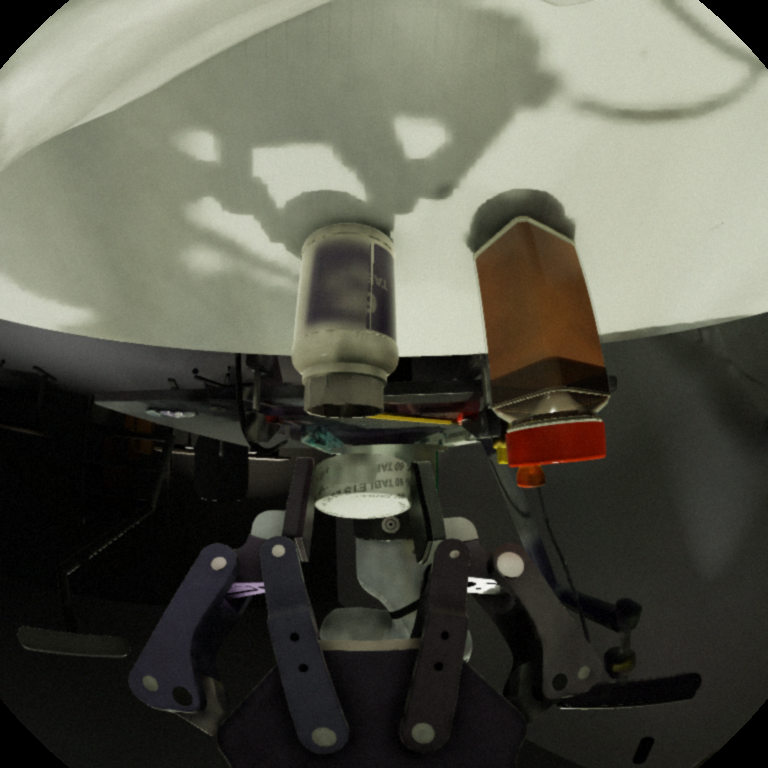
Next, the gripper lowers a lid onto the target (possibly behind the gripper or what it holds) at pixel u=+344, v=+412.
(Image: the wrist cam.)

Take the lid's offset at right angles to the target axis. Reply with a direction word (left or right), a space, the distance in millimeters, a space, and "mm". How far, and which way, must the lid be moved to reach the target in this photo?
left 8 mm
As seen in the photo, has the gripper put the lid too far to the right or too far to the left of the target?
It has put it too far to the right.
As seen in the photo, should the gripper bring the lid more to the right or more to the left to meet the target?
It should bring it more to the left.
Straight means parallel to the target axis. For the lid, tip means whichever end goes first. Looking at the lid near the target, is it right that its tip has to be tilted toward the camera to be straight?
Yes
